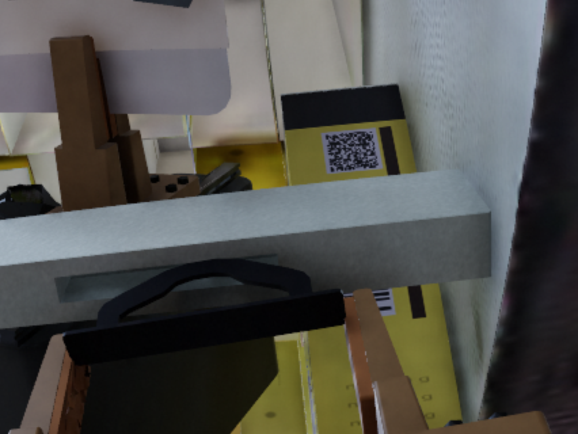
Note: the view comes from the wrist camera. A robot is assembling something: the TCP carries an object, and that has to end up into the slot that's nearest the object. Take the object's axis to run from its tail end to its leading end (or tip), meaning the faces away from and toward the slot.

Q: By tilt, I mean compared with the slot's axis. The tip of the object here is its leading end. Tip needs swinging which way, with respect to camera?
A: Away from the camera.
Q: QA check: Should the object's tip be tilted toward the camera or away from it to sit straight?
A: The tip should be tilted 12.7° away from the camera.
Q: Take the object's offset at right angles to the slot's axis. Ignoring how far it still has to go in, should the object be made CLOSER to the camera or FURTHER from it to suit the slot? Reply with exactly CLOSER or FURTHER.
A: FURTHER
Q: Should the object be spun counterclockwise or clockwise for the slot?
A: Clockwise
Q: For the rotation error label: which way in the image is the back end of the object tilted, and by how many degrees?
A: Right, 4.5°
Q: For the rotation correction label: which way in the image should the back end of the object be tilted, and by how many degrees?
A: Left, 4.5°
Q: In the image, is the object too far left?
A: No
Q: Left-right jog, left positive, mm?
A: 8 mm
